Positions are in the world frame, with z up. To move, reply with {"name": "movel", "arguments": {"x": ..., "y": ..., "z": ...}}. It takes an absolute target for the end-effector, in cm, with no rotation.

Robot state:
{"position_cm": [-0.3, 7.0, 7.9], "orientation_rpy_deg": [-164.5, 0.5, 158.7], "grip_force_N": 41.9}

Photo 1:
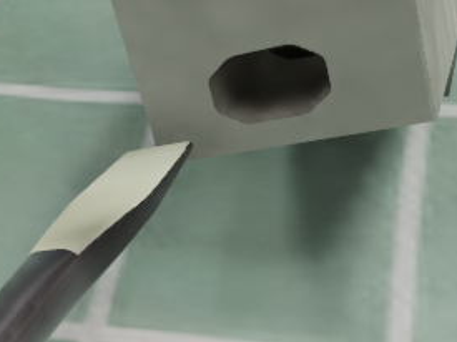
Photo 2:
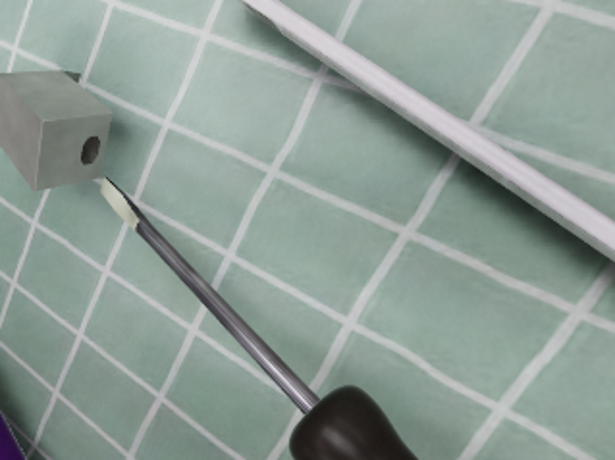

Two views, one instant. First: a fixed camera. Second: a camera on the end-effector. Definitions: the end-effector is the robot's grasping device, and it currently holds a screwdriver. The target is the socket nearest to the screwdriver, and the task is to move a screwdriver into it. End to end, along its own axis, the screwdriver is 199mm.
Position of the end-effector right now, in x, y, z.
[-0.3, 7.0, 7.9]
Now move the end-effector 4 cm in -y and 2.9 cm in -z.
{"name": "movel", "arguments": {"x": -0.3, "y": 3.0, "z": 5.0}}
